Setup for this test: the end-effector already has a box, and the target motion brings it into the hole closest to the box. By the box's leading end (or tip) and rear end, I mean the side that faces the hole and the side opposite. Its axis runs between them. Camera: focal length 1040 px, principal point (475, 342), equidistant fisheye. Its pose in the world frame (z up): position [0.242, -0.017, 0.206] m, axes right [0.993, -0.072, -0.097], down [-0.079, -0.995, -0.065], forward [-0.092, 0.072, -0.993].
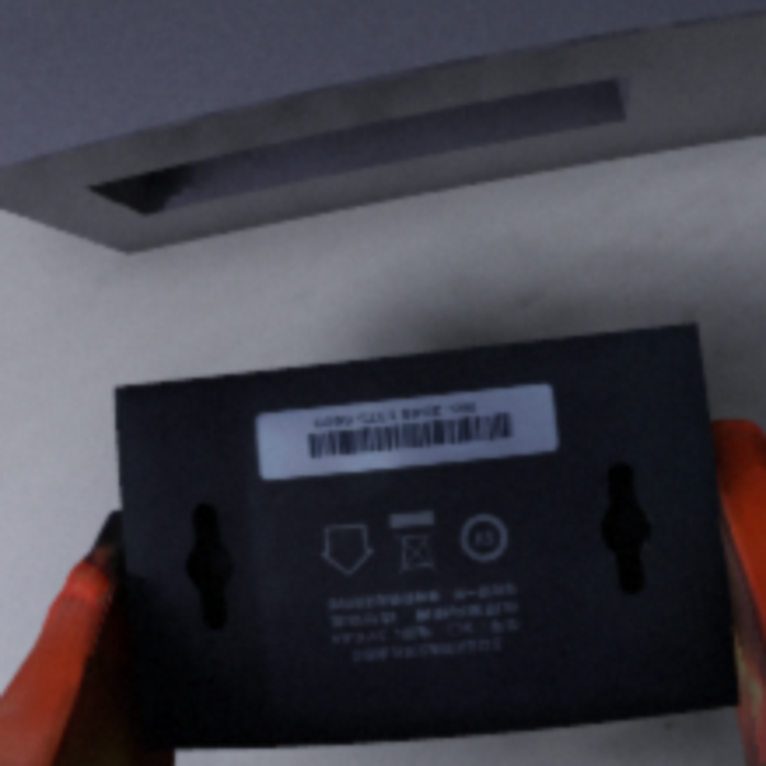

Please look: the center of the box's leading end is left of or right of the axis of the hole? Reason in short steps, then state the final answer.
Leading end at (406, 367), hole at (361, 148)
Gap along the axis ≈ 34.4 mm
Pushed straight in, it lands at (371, 142)
Its miss has a component of 10.2 px right
Scale that way ≈ 6.58 px/mm
Offset = 10.2 / 6.58 = 1.6 mm
Final answer: right
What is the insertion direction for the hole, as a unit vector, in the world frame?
[-0.09, 1.00, 0.00]
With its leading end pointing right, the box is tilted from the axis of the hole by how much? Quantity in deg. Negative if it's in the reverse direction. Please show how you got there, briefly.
Leading end at (406, 367)
50 mm back along its center line: (440, 709)
If it were straight, that would be at (462, 700)
The difference has a component of 23.6 px left
At about 6.87 px/mm, that's 23.6 / 6.87 = 3.4 mm
Its rear end leans asin(3.4 / 50) = 4° that way, so its leading end points right
Final answer: 4
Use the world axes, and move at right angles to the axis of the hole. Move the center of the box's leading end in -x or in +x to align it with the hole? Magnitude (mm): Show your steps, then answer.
Move right ≈ -1.6 mm, along [0.98, 0.09, -0.16]
Move away from the camera ≈ 2.7 mm, along [-0.16, -0.01, -0.99]
x: -1.6 × 0.98 + 2.7 × -0.16 = -2.0 mm
Final answer: -x, 2.0 mm
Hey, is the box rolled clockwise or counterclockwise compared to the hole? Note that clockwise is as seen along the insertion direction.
clockwise
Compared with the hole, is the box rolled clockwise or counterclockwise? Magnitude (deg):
clockwise, 3°
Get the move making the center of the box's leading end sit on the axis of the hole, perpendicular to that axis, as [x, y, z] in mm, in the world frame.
[-1.9, -0.2, -2.4]
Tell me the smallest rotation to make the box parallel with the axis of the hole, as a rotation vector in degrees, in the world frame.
[5, 1, 3]
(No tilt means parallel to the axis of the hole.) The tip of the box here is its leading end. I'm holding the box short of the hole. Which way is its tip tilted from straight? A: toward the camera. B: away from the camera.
B
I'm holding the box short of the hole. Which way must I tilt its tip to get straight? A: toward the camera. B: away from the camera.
A
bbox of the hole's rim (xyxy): [84, 75, 632, 215]
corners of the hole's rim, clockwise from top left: (84, 187), (632, 75), (625, 120), (144, 215)
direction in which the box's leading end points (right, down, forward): [-0.10, -0.98, 0.17]
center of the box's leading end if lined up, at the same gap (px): (396, 370)
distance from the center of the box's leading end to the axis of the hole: 3.1 mm
